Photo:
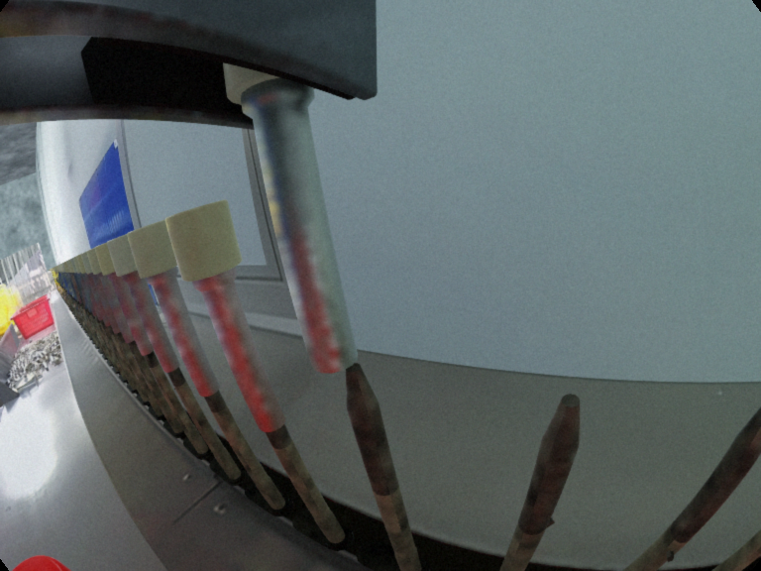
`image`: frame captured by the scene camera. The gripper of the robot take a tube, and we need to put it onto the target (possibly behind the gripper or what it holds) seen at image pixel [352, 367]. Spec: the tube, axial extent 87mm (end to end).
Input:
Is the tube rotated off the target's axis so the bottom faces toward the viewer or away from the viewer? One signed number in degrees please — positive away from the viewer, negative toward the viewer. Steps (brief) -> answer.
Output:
Bottom at (334, 359)
50 mm back along its center line: (287, 156)
If it were straight, that would be at (287, 156)
The difference has a component of 0.2 px away from the viewer
At about 0.46 px/mm, that's 0.2 / 0.46 = 0.4 mm
Its top leans asin(0.4 / 50) = 0° that way
Final answer: 0

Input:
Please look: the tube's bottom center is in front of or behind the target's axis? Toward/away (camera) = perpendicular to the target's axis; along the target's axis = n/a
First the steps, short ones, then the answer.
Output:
Bottom at (334, 359), target at (352, 367)
Gap along the axis ≈ 1.7 mm
Pushed straight on, it lands at (336, 365)
Its miss has a component of 6.4 px away from the viewer
Scale that way ≈ 2.12 px/mm
Offset = 6.4 / 2.12 = 3.0 mm
Final answer: Behind

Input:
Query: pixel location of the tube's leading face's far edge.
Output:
(332, 348)

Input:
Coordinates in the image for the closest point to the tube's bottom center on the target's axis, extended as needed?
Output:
(351, 361)
